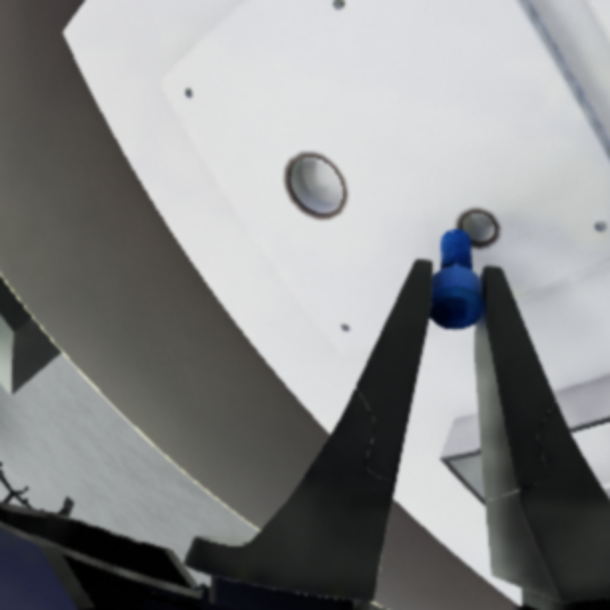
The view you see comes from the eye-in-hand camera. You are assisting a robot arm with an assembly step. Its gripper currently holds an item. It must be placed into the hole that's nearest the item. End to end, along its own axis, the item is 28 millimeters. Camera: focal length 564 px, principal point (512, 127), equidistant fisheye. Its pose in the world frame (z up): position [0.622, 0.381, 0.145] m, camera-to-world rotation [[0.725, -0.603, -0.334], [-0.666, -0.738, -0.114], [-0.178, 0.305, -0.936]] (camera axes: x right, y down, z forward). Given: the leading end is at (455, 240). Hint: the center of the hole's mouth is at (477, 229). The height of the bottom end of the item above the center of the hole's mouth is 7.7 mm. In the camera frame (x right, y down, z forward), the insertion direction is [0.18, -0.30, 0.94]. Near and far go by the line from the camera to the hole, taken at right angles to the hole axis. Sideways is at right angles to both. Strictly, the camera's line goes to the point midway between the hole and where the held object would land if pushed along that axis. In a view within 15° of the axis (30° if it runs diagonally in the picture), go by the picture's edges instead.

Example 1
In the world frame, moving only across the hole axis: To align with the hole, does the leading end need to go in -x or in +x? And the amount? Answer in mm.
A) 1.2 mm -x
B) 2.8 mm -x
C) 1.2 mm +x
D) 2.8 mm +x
D

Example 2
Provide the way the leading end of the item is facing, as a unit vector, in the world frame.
[-0.16, 0.21, -0.96]

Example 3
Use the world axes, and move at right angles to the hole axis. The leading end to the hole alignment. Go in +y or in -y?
-y

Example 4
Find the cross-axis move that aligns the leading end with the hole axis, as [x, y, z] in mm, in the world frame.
[2.8, -2.8, 0.0]

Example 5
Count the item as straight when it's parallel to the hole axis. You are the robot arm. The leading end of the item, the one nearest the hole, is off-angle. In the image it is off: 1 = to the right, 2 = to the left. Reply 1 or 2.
2

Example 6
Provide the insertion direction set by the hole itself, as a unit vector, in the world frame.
[0.00, 0.00, -1.00]
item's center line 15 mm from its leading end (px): (455, 274)
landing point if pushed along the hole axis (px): (463, 227)
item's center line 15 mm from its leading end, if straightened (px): (438, 271)
